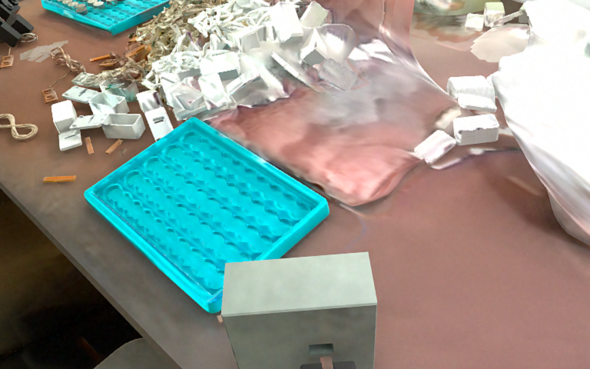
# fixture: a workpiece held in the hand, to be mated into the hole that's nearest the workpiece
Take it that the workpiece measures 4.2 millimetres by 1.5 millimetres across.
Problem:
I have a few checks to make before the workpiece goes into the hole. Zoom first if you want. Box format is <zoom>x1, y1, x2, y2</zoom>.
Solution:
<zoom>270, 269, 370, 369</zoom>
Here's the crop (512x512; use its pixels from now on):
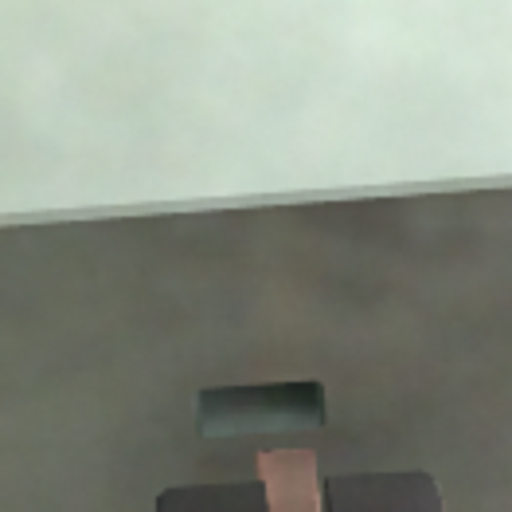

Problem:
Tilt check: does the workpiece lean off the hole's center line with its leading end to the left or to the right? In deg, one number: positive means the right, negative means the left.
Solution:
0

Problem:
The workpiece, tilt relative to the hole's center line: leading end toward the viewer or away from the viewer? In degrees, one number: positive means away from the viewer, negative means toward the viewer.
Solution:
-5

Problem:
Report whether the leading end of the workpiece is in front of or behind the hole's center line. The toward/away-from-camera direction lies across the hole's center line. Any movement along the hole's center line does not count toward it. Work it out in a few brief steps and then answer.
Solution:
Leading end at (284, 453), hole at (259, 409)
Gap along the axis ≈ 1.4 mm
Pushed straight in, it lands at (283, 435)
Its miss has a component of 27.8 px away from the viewer
Scale that way ≈ 7.32 px/mm
Offset = 27.8 / 7.32 = 3.8 mm
Final answer: behind

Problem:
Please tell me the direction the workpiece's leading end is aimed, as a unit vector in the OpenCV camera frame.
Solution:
[-0.04, -0.74, 0.67]

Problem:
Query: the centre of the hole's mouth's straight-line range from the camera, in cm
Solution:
19.0 cm

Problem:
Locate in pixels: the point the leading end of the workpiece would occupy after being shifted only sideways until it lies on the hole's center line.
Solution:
(260, 427)
